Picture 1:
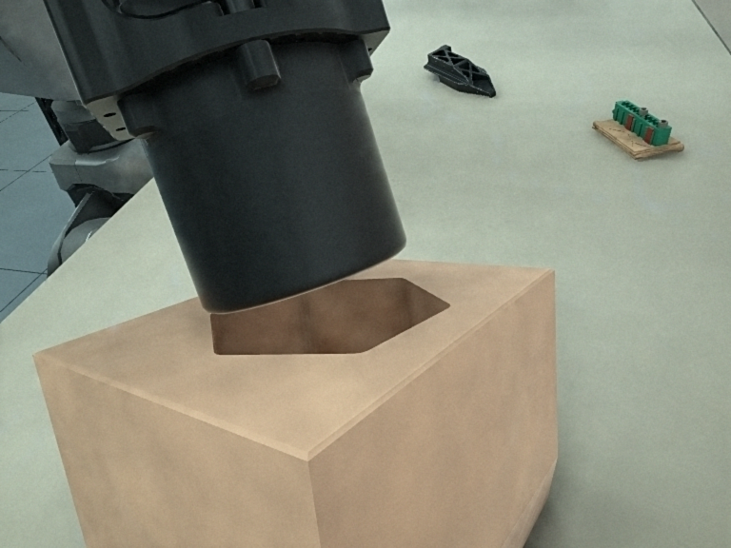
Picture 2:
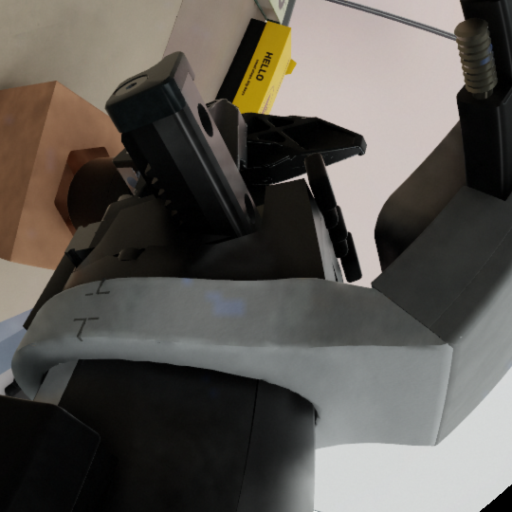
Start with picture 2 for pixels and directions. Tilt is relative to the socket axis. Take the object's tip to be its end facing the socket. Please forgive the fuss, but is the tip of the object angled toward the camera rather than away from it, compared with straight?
No
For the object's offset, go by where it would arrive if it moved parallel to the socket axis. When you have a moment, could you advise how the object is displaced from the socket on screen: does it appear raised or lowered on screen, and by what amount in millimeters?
Lowered, 3.5 mm
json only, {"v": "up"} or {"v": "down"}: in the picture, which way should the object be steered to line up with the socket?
{"v": "up"}
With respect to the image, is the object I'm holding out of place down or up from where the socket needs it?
down
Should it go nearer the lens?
No
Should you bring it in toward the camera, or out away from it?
Out away from it
